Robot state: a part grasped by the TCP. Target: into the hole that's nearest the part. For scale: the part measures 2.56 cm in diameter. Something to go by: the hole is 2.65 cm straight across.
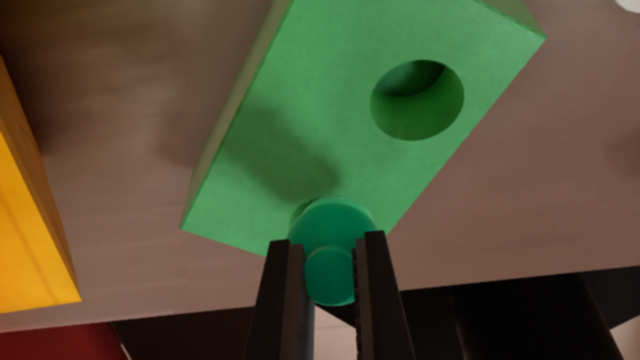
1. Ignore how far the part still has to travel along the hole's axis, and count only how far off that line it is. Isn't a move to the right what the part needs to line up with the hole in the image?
No

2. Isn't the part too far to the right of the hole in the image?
Yes

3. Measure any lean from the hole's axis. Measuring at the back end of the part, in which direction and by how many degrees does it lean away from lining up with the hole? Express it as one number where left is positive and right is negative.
+3°

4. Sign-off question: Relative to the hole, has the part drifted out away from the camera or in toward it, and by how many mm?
In toward the camera, 15 mm

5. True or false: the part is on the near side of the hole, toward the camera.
True

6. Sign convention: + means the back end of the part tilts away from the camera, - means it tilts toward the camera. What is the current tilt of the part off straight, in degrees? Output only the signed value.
-32

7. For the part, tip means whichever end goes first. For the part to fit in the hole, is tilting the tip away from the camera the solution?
No

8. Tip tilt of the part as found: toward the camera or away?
As found, the tip is tilted 32° away from the camera.
